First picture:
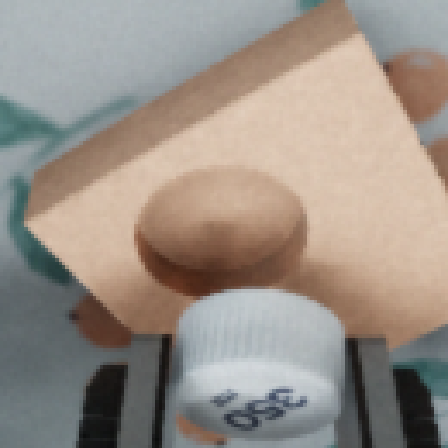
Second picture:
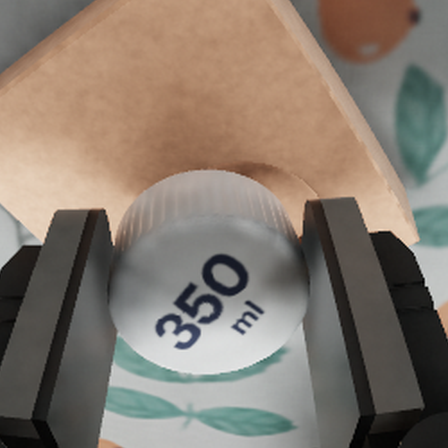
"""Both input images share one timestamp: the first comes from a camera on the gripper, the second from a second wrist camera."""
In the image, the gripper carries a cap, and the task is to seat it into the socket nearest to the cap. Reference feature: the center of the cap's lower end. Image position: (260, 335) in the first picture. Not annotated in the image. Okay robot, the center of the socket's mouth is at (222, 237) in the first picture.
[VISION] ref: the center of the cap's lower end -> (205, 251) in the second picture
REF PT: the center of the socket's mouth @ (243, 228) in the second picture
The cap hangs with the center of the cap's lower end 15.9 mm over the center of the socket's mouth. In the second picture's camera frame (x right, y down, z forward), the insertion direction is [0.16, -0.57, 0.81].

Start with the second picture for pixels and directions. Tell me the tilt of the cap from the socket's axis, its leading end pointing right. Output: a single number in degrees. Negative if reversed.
-7

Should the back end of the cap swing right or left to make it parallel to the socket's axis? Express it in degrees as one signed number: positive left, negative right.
7

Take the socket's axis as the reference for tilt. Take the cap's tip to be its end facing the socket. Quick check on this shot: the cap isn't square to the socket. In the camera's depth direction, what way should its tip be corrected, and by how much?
Toward the camera, 13°

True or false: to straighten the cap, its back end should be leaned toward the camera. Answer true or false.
false

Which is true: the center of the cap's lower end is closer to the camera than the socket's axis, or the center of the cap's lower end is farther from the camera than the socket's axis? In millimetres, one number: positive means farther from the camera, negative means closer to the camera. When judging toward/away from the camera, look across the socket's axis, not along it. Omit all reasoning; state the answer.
-9.2
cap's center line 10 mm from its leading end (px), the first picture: (257, 384)
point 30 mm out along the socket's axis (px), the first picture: (235, 360)
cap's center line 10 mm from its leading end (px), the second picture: (208, 287)
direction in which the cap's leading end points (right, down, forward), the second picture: [0.04, -0.38, 0.93]
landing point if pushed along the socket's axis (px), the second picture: (211, 189)
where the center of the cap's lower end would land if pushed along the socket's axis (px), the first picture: (252, 275)

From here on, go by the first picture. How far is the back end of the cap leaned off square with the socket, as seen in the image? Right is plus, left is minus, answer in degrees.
-10°

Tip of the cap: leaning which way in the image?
Right
